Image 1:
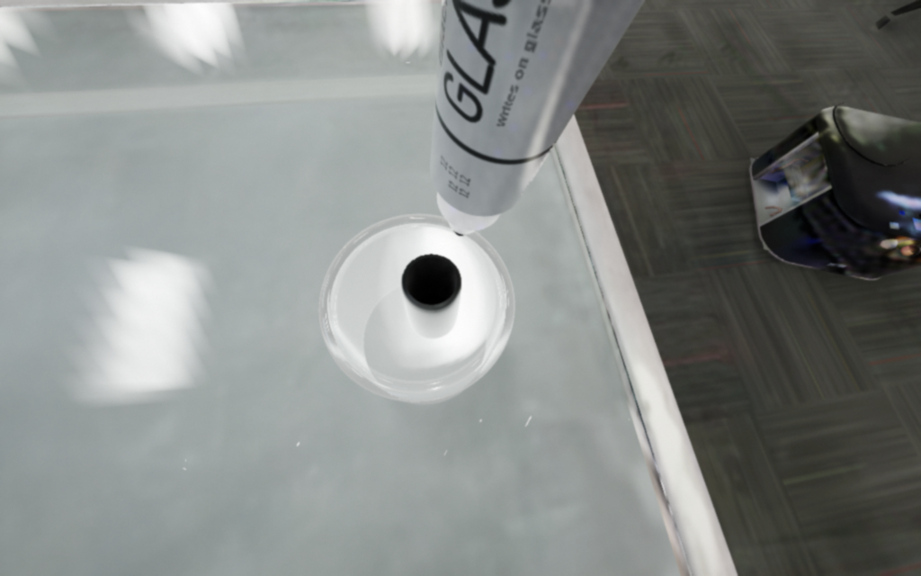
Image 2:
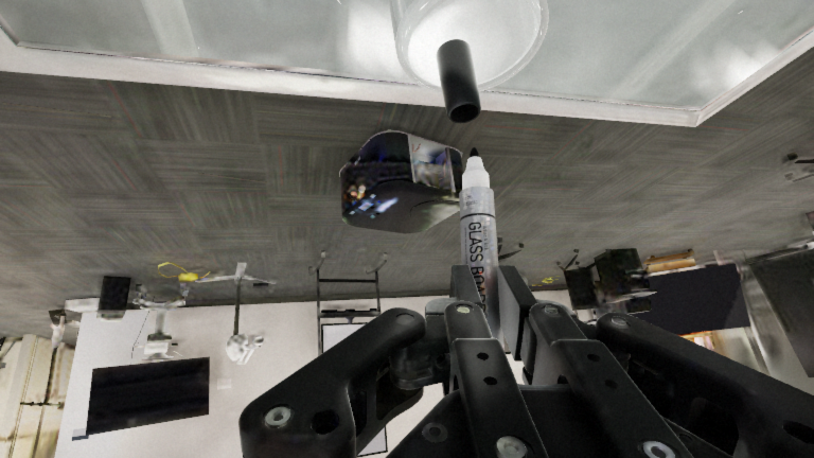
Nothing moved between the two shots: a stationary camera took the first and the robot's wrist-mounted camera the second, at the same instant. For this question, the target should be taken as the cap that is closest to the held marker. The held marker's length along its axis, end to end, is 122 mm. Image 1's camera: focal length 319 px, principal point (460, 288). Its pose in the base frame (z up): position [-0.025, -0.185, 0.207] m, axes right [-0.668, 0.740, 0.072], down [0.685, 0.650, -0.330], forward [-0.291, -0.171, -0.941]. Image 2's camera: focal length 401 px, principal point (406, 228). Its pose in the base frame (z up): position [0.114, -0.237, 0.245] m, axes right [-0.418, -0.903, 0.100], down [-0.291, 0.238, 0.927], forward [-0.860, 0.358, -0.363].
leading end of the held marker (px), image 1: (459, 232)
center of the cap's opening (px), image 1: (431, 280)
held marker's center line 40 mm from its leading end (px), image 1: (507, 86)
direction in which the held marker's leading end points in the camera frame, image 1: [-0.14, 0.24, 0.96]
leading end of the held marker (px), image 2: (473, 148)
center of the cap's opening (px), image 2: (464, 113)
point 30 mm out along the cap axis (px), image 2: (474, 168)
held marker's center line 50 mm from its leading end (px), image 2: (479, 246)
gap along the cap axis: 14 mm
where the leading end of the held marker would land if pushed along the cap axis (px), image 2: (469, 123)
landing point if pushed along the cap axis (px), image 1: (455, 258)
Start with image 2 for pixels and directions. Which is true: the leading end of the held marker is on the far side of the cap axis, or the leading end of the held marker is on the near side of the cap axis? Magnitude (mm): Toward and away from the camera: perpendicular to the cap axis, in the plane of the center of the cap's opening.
far side, 9 mm
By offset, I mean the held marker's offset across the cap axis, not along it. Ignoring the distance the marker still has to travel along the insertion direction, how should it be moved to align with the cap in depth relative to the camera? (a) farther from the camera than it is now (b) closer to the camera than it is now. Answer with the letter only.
b
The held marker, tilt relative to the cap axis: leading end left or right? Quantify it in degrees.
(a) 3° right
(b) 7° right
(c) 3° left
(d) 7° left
b
